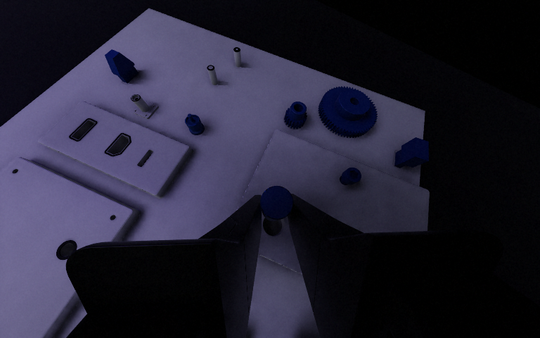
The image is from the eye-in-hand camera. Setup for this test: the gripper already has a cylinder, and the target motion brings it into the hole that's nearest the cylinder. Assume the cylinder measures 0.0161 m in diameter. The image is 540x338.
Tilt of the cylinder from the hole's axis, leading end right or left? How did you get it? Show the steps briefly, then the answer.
Leading end at (272, 210)
30 mm back along its center line: (274, 206)
If it were straight, that would be at (277, 203)
The difference has a component of 2.9 px left
At about 1.69 px/mm, that's 2.9 / 1.69 = 1.7 mm
Its rear end leans asin(1.7 / 30) = 3° that way, so its leading end points right
=> right

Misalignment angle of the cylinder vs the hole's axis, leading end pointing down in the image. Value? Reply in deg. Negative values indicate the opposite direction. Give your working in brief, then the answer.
Leading end at (272, 210)
30 mm back along its center line: (274, 206)
If it were straight, that would be at (277, 203)
The difference has a component of 2.4 px down in the image
At about 1.72 px/mm, that's 2.4 / 1.72 = 1.4 mm
Its rear end leans asin(1.4 / 30) = 3° that way, so its leading end points up in the image
=> -3

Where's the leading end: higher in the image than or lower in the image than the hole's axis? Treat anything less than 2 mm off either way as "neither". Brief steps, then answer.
Leading end at (272, 210), hole at (273, 224)
Gap along the axis ≈ 6.4 mm
Pushed straight in, it lands at (272, 211)
Its miss has a component of 13.2 px up in the image
Scale that way ≈ 1.33 px/mm
Offset = 13.2 / 1.33 = 9.9 mm
=> higher

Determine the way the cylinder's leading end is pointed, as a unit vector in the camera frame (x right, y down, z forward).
[-0.02, 0.31, 0.95]
